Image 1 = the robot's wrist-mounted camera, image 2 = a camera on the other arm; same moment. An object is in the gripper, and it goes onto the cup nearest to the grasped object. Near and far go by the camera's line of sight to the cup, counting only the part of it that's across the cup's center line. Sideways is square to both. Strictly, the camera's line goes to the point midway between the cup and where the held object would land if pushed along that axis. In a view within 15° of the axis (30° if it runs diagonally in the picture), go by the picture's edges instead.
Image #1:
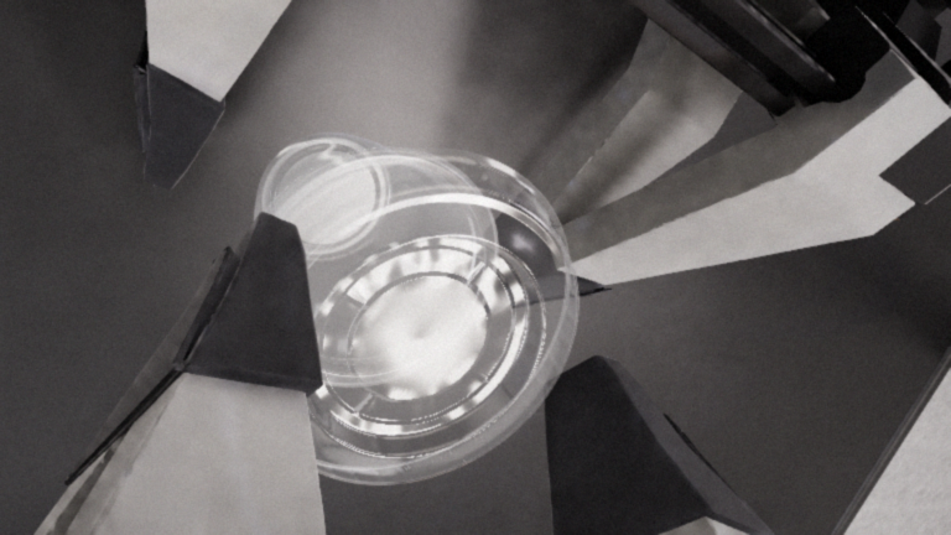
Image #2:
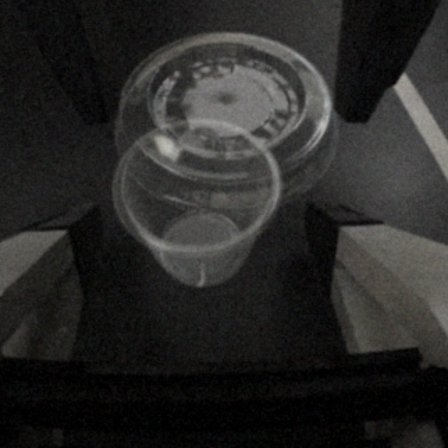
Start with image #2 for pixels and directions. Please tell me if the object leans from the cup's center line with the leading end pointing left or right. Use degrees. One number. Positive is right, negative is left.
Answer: -1
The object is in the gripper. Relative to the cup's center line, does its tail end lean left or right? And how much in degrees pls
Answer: Right, 1°
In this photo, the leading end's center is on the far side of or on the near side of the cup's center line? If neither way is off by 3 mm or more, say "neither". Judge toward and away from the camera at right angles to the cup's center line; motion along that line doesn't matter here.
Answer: Near side
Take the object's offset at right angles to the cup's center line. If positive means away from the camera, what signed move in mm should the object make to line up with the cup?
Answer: +4.9 mm
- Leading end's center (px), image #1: (409, 320)
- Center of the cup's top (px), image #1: (379, 277)
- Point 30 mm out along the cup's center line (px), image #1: (445, 377)
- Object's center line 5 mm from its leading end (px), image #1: (422, 339)
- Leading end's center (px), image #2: (226, 120)
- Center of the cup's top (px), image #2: (196, 179)
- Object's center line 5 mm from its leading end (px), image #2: (226, 103)
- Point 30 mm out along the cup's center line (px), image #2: (190, 94)
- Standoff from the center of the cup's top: 26.8 mm
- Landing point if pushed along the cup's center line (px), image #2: (227, 193)
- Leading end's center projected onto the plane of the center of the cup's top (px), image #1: (353, 236)
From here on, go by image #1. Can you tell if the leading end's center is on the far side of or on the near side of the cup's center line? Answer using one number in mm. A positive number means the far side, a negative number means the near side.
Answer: -9.0
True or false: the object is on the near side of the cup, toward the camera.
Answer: True
